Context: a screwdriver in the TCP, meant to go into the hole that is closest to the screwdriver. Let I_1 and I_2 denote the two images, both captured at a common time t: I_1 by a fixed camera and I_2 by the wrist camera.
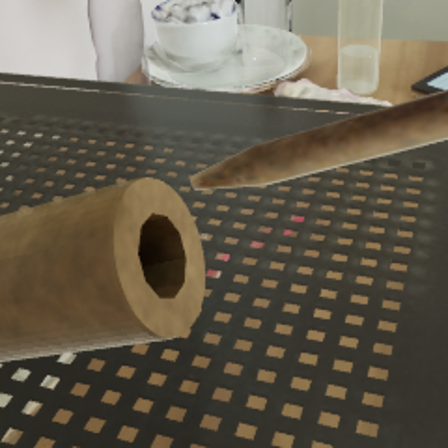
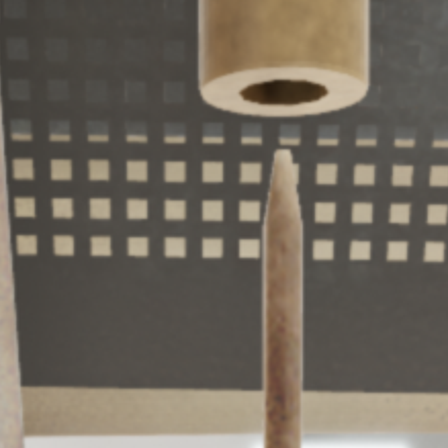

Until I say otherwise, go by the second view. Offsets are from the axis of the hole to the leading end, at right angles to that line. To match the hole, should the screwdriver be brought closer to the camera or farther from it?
Farther
